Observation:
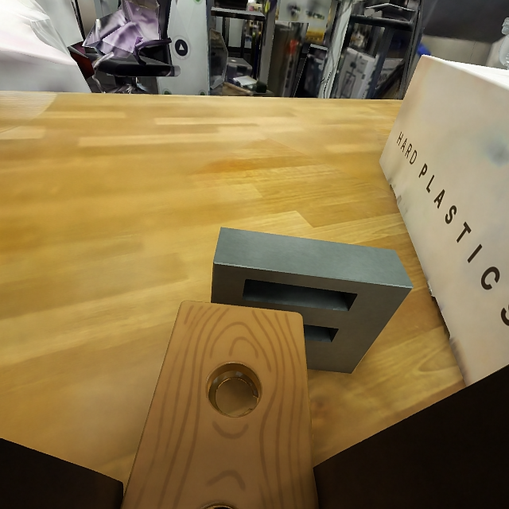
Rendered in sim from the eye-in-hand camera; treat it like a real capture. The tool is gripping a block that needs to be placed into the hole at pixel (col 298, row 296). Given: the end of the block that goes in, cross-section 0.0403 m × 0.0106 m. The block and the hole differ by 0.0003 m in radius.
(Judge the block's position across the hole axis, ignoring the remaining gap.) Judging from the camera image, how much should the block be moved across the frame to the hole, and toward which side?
20 mm toward the right
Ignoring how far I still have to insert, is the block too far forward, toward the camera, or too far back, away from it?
It's too far forward.
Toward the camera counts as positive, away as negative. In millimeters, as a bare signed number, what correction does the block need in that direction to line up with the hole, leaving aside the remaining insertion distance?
-2
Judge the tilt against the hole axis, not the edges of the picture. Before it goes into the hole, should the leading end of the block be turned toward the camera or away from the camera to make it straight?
away
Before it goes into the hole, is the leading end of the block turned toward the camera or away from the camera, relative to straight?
toward
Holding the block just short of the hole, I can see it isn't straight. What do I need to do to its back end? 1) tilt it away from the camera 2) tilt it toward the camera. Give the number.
2
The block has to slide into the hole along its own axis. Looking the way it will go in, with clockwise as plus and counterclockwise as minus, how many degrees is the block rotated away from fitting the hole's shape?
-3°
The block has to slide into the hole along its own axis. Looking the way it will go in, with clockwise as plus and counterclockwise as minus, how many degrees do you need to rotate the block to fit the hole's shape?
+3°
